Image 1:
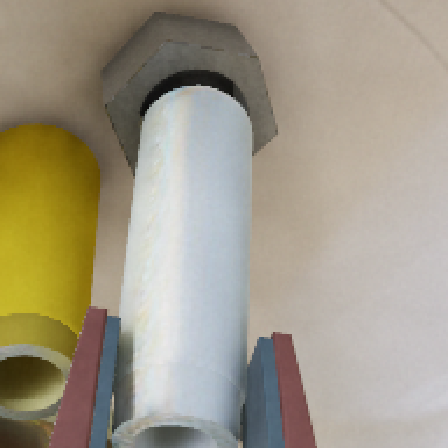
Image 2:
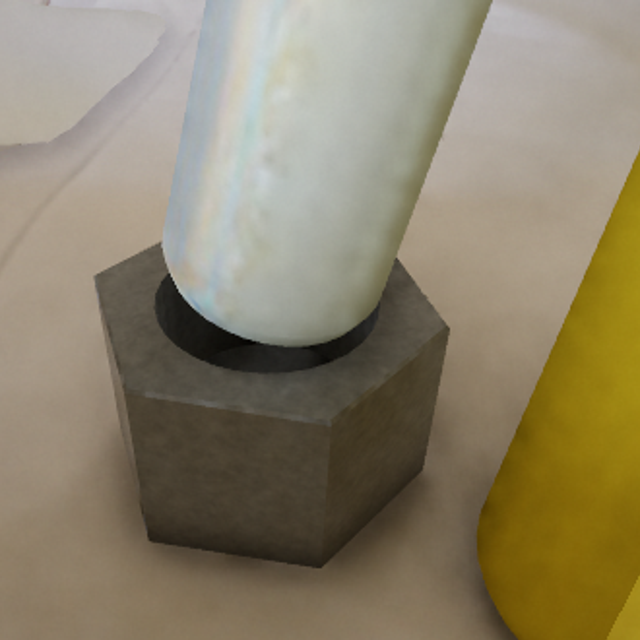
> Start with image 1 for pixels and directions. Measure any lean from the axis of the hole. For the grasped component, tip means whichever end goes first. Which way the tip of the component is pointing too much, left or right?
It points too much to the right.
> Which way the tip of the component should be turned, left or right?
It should be turned to the left.
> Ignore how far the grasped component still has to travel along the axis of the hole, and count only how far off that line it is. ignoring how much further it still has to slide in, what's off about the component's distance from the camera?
it's too far
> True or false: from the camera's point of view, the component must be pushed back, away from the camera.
False
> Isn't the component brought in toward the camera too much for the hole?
No
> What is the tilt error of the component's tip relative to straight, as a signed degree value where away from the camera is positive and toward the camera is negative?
-4°
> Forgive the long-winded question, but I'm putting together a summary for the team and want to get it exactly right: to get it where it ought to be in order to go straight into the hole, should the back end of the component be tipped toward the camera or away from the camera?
Toward
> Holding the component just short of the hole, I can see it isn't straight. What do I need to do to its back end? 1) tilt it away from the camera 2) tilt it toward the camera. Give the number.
2
